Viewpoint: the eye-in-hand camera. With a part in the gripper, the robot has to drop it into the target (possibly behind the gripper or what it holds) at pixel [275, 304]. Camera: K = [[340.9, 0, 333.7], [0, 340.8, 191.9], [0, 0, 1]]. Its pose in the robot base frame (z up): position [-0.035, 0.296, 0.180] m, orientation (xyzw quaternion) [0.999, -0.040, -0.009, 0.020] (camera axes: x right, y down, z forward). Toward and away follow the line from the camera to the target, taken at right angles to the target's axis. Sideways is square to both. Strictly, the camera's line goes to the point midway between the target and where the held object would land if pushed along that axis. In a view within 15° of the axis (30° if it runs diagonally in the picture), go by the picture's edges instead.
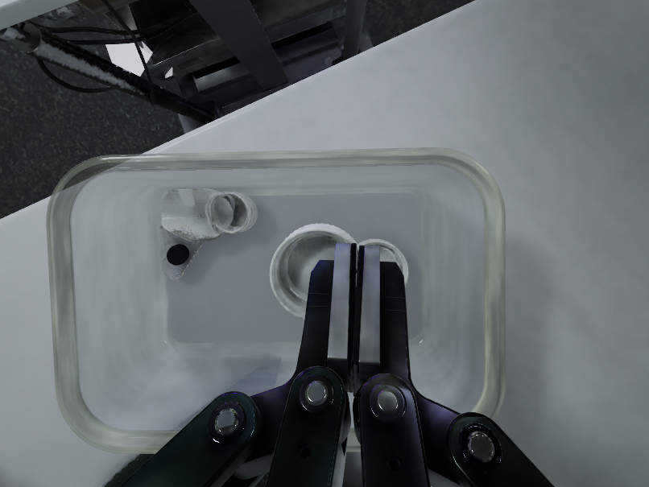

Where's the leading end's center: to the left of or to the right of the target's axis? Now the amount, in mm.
Right, 10.0 mm
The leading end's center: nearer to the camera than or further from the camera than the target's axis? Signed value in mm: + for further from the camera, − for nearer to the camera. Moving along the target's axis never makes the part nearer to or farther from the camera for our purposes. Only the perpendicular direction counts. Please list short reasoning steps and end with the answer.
Leading end at (320, 266), target at (275, 304)
Gap along the axis ≈ 6.5 mm
Pushed straight in, it lands at (320, 261)
Its miss has a component of 56.6 px nearer to the camera
Scale that way ≈ 2.6 px/mm
Offset = 56.6 / 2.6 = 21.8 mm
Answer: -21.8
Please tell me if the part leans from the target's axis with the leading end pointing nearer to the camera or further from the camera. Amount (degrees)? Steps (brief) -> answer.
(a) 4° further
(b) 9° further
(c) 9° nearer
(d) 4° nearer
If it were straight, the part would be seen about 15° from end-on
It's seen about 19° from end-on
Its back end leans 19 - 15 = 4° further from the camera, so its leading end points nearer to the camera
Answer: d
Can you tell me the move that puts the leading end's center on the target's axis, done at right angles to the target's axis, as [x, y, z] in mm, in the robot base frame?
[-18.5, -15.2, 0.0]
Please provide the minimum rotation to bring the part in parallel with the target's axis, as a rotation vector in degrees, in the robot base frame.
[-4, 1, 0]
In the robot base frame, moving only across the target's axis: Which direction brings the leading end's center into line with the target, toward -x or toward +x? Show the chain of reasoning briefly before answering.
Move to the right ≈ -10.0 mm, along [0.90, -0.44, 0.00]
Move further from the camera ≈ 21.7 mm, along [-0.44, -0.90, 0.00]
x: -10.0 × 0.9 + 21.7 × -0.44 = -18.5 mm
Answer: -x
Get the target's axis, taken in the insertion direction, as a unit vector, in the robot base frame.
[0.00, 0.00, -1.00]
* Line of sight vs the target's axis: 23°
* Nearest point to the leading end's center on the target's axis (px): (272, 311)
